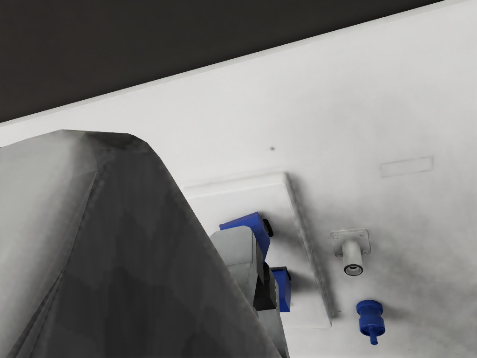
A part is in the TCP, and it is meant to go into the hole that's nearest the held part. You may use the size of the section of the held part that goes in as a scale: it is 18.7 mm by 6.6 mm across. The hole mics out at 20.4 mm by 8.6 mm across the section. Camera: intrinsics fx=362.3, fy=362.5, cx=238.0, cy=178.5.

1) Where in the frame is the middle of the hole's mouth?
[246, 230]
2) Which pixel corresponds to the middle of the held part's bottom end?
[241, 222]
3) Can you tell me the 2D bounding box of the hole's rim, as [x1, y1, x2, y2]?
[223, 221, 269, 238]
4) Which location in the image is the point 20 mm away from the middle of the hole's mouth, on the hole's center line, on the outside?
[240, 265]
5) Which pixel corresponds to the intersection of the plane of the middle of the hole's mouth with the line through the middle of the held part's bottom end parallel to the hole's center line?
[242, 217]
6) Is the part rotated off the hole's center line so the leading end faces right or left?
left
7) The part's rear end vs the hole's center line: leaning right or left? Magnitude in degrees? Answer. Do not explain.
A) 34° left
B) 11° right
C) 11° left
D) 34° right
B
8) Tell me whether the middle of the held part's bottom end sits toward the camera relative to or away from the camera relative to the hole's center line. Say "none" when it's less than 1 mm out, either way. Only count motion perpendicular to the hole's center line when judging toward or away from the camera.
toward
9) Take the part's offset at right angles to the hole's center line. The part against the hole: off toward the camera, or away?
toward the camera
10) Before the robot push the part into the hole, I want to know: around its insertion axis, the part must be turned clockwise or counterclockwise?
Clockwise
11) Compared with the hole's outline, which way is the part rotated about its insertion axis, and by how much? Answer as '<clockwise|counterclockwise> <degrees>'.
counterclockwise 7
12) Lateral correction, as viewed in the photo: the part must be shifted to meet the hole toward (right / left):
Right
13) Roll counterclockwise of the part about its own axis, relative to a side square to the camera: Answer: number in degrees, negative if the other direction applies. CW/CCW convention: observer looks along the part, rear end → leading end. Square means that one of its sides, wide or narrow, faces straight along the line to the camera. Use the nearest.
23
